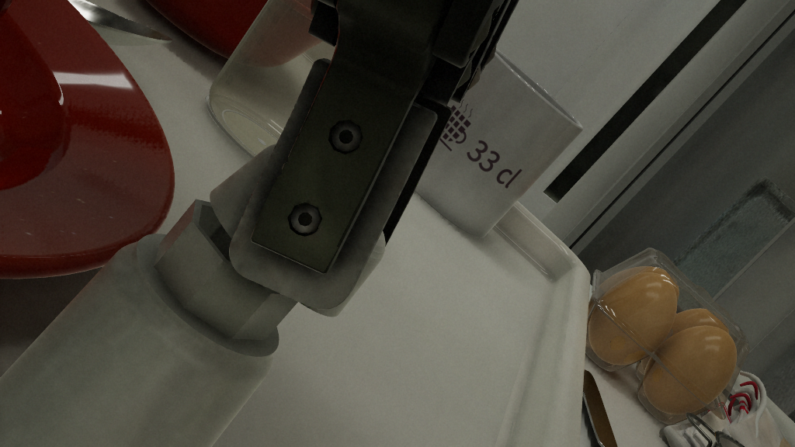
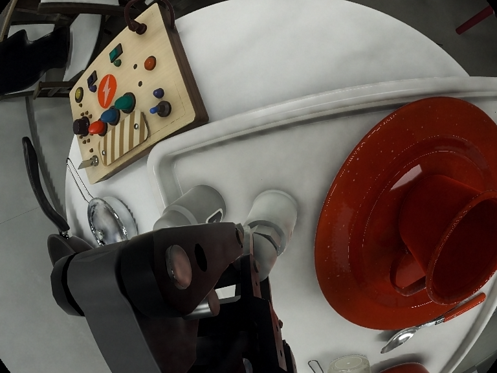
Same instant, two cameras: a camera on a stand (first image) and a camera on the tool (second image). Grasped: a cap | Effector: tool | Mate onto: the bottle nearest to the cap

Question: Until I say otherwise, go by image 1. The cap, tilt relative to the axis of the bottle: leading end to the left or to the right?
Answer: Left
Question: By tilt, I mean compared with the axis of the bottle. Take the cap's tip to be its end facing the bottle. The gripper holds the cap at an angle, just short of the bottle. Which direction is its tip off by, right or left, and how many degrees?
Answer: Left, 4.1 degrees
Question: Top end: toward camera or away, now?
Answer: away
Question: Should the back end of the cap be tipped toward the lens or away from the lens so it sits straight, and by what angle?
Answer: Toward the lens, 4.3°
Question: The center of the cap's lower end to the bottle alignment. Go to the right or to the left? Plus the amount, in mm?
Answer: 4.3 mm left
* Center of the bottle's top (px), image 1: (249, 247)
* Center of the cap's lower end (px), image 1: (276, 251)
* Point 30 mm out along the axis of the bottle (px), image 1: (353, 124)
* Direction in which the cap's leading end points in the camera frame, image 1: [-0.70, 0.69, 0.16]
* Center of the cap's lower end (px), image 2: (252, 253)
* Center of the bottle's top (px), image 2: (259, 249)
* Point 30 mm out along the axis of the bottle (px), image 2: (246, 278)
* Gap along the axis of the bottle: 2.9 mm
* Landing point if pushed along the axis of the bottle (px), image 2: (253, 250)
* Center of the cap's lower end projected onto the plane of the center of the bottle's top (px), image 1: (267, 263)
